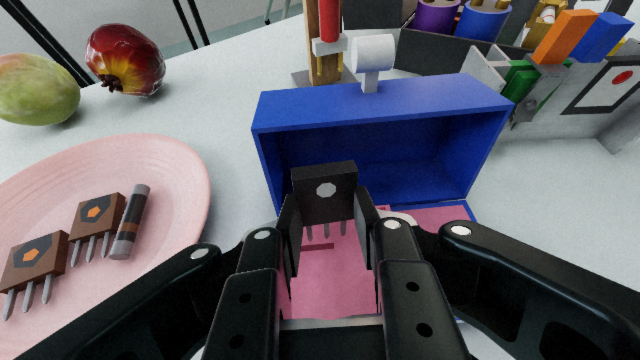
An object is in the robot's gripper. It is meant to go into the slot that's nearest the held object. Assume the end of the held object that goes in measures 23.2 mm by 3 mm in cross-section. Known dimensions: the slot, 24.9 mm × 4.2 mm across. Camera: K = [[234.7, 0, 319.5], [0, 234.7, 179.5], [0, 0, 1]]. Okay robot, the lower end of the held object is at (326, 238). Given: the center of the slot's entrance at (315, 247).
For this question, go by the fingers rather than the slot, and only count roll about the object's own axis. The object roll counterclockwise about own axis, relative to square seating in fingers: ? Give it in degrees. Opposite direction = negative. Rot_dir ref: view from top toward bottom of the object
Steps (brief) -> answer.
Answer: Across its bottom, its midline runs from (309, 241) to (344, 235)
Square in the fingers, that would run from (308, 239) to (344, 237)
So it's rolled about 7° counterclockwise
Answer: 7
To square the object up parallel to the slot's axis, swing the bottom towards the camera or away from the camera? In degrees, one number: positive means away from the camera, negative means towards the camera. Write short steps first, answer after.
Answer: Bottom at (326, 238)
50 mm back along its center line: (324, 175)
If it were straight, that would be at (323, 192)
The difference has a component of 17.3 px away from the camera
At about 1.79 px/mm, that's 17.3 / 1.79 = 9.7 mm
Its top leans asin(9.7 / 50) = 11° that way, so its bottom points towards the camera
Answer: 11
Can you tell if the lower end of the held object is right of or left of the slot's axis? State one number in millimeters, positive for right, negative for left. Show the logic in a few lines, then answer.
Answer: Bottom at (326, 238), slot at (315, 247)
Gap along the axis ≈ 13.0 mm
Pushed straight in, it lands at (327, 246)
Its miss has a component of 11.8 px right
Scale that way ≈ 1.54 px/mm
Offset = 11.8 / 1.54 = 7.7 mm
Answer: 7.7
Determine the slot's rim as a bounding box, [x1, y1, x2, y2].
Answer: [296, 242, 334, 252]
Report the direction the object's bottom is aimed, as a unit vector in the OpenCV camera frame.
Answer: [0.04, 0.75, 0.67]
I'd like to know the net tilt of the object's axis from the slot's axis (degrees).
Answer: 11°
